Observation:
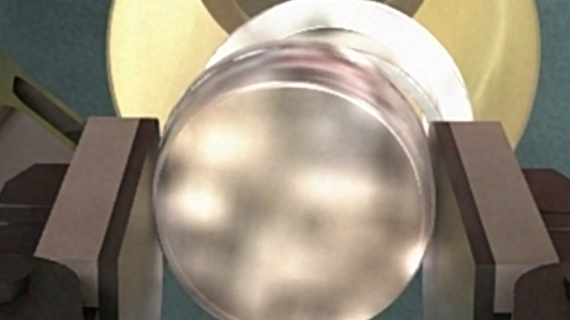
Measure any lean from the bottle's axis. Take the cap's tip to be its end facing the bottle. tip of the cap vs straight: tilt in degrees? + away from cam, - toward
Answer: -2°

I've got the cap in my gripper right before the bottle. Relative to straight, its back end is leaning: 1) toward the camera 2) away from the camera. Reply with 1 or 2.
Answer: 2

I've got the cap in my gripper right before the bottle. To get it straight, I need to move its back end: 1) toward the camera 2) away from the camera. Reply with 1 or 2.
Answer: 1

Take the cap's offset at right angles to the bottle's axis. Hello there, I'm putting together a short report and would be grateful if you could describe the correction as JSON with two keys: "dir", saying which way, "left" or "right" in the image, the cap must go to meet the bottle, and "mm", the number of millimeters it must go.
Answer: {"dir": "right", "mm": 4.0}
